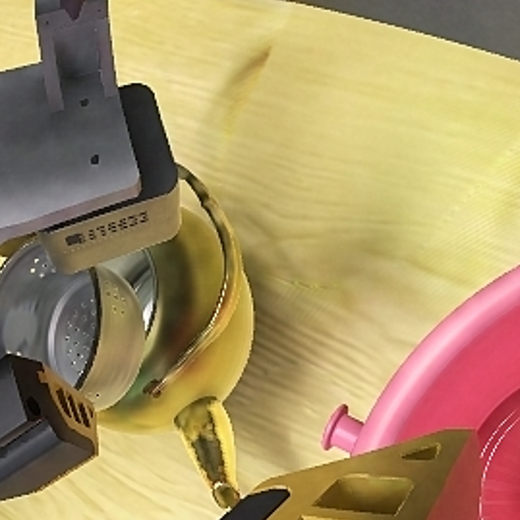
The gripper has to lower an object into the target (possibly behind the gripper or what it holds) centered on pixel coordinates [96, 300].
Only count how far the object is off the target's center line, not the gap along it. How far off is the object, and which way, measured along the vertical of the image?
18 mm toward the bottom
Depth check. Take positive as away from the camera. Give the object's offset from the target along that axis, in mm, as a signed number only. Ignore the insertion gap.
-20
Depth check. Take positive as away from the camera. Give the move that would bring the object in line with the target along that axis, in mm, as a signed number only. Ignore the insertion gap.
+20
